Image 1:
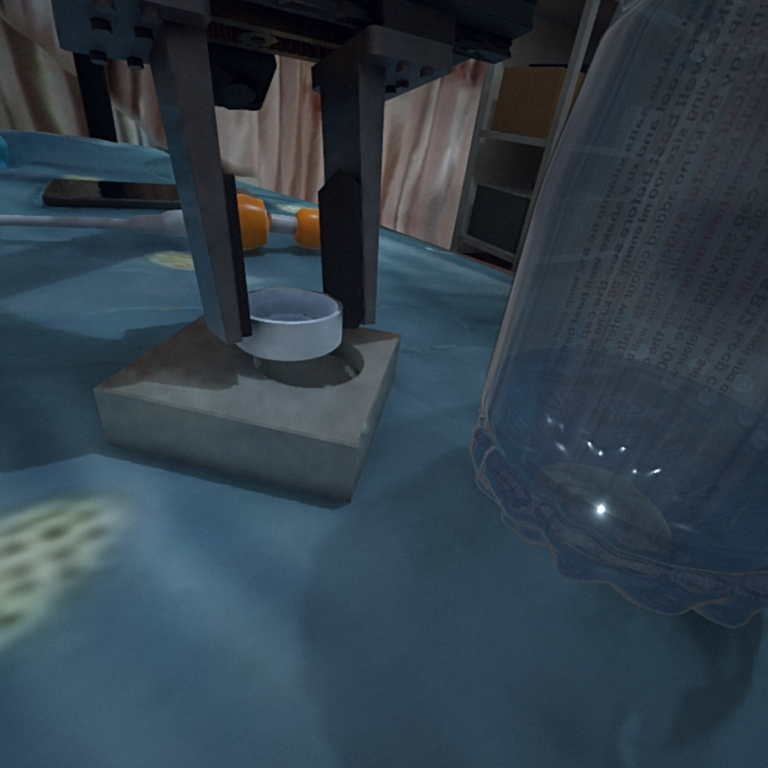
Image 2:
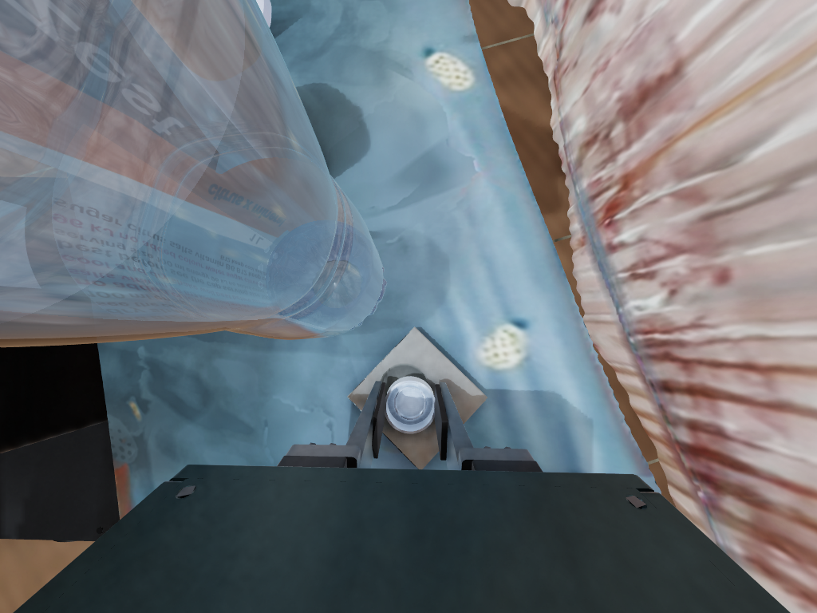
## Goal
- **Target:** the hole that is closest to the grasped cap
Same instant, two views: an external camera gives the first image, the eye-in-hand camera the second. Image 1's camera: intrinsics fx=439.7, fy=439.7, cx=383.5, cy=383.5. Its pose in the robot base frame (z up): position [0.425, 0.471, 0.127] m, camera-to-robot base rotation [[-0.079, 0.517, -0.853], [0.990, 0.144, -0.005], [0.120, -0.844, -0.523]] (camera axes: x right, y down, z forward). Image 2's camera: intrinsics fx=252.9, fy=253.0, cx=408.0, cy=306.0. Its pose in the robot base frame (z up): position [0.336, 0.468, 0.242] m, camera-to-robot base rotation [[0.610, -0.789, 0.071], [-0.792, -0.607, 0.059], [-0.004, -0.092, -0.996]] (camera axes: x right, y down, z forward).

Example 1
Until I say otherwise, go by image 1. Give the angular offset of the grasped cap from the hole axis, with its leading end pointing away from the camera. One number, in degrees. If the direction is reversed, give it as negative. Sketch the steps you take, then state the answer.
If it were straight, the grasped cap would be seen about 63° from end-on
It's seen about 67° from end-on
Its rear end leans 67 - 63 = 4° farther from the camera, so its leading end points closer to the camera
Answer: -4

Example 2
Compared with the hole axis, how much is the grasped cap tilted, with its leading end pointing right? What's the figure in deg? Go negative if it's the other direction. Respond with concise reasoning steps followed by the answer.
Leading end at (288, 339)
10 mm back along its center line: (288, 310)
If it were straight, that would be at (288, 310)
The difference has a component of 0.6 px left
At about 3.24 px/mm, that's 0.6 / 3.24 = 0.2 mm
Its rear end leans asin(0.2 / 10) = 1° that way, so its leading end points right
Answer: 1

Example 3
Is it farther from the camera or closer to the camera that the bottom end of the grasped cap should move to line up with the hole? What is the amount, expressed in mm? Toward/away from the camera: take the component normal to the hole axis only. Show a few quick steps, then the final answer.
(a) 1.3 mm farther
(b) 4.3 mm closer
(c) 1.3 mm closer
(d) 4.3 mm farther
Image 1: leading end at (288, 339), hole at (310, 358)
Image 2: leading end at (410, 400), hole at (403, 389)
Let g be the gap along the axis, d the offset away from image 1's camera, and s the offset to the right in image 1
s ≈ -7.0 mm
In image 1 it looks 5.9 mm out along the axis: 0.87 g + 0.49 d + 0.01 s = 5.9
In image 2 it looks 7.1 mm out along the axis: 0.22 g + 0.92 d - 0.31 s = 7.1
Solving: g = 4.4 mm, d = 4.3 mm
Answer: b
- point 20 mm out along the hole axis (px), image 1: (312, 300)
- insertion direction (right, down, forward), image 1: [-0.12, 0.84, 0.52]
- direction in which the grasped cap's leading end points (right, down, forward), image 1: [-0.09, 0.88, 0.47]
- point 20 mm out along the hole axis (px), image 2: (402, 396)
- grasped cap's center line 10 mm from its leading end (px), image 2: (410, 405)
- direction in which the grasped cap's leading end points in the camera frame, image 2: [0.01, 0.03, 1.00]
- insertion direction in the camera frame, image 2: [0.00, 0.09, 1.00]
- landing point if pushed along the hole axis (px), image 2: (410, 398)
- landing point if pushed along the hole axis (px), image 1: (288, 351)
